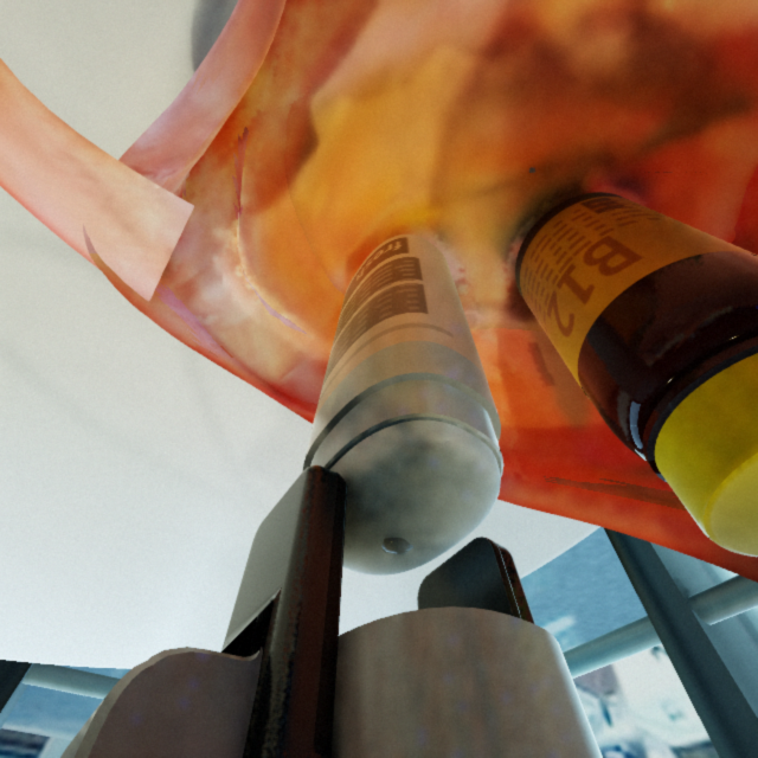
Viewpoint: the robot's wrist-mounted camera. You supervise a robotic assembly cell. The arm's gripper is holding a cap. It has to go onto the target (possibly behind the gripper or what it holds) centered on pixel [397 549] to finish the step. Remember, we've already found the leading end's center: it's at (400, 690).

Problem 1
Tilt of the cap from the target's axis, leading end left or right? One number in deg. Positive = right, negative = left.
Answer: -3.8
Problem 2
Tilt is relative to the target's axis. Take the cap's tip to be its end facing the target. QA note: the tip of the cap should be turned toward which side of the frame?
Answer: Right
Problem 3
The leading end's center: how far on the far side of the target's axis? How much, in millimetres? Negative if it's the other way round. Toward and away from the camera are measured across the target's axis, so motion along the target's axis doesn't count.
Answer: 5.3
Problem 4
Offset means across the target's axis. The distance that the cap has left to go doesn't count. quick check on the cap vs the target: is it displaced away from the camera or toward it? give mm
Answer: away from the camera, 5.3 mm
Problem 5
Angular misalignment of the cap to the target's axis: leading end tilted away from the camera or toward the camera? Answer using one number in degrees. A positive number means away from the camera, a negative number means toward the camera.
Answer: 2.3
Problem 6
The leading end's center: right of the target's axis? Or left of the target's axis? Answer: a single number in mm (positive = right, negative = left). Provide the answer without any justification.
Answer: 0.0
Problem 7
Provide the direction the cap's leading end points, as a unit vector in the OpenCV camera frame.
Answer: [-0.04, -0.55, 0.84]
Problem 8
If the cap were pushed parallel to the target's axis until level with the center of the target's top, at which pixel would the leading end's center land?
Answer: (398, 567)
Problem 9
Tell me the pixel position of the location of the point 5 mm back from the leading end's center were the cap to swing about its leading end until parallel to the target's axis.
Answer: (401, 741)
